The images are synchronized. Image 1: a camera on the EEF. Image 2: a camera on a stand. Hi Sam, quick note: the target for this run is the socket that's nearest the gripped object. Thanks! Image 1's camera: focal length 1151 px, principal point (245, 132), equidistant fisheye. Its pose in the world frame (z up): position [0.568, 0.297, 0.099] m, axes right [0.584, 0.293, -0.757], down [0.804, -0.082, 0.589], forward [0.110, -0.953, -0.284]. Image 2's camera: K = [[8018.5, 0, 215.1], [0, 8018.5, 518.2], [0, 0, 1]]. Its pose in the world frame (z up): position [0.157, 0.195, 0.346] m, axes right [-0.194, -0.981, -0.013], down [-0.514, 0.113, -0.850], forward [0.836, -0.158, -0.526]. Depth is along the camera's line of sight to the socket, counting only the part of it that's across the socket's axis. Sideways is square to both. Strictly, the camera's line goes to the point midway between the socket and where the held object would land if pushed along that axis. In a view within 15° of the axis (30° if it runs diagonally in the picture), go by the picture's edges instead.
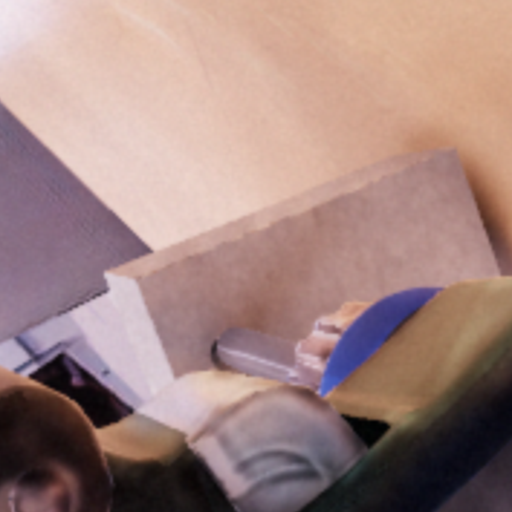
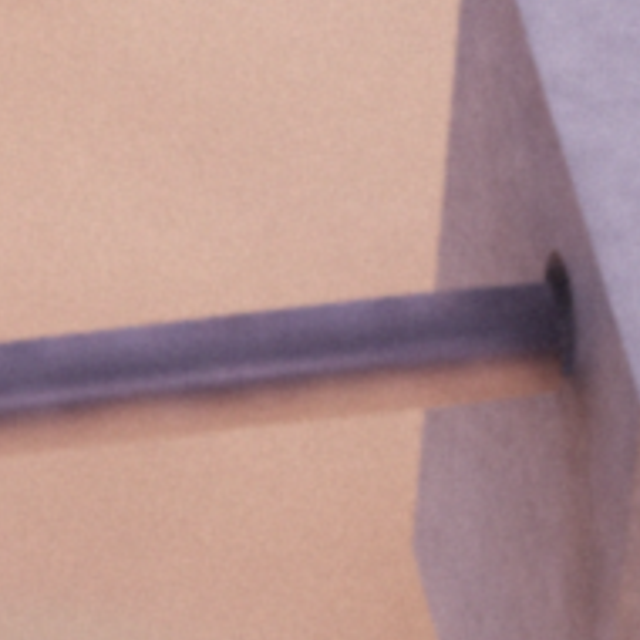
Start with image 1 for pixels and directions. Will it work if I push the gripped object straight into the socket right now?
Not yet. Swing the gripped object's tail end 5 deg towards the camera, pivoting on its leading end. Shift the gripped object 1.6 mm down in the image. Then guide it straight in.
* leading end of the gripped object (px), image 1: (235, 346)
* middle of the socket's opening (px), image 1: (233, 354)
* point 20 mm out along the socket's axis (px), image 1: (265, 365)
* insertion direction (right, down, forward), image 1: [-0.29, 0.08, 0.95]
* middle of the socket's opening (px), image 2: (560, 313)
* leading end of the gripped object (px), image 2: (554, 336)
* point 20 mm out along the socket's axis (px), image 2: (279, 344)
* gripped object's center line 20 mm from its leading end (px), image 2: (269, 366)
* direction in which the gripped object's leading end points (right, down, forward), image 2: [0.99, -0.11, 0.07]
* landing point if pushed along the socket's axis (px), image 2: (564, 335)
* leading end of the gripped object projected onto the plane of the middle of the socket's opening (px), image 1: (234, 345)
